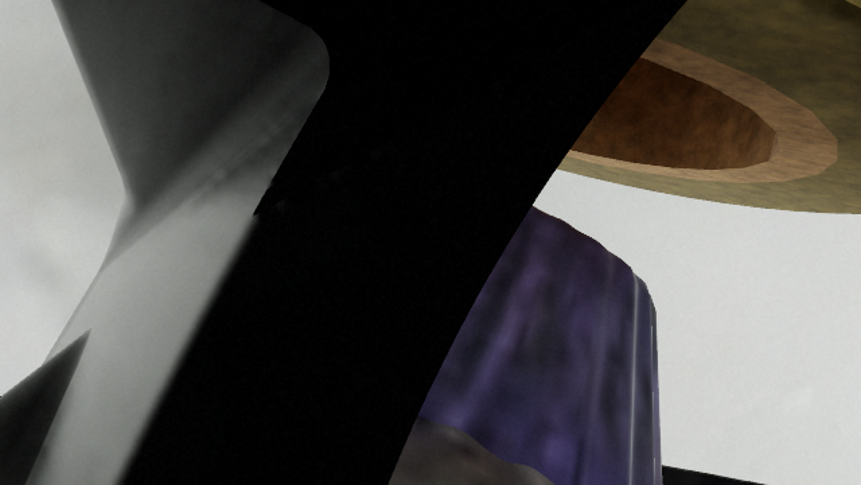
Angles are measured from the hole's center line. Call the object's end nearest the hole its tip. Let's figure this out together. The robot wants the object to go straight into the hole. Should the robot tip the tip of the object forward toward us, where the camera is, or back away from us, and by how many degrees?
Forward toward us, 10.9 degrees.
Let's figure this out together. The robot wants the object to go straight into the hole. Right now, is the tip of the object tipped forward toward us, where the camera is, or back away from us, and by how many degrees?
Back away from us, 10.9 degrees.
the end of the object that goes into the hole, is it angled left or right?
right
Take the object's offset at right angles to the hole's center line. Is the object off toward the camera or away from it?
toward
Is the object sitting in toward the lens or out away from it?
in
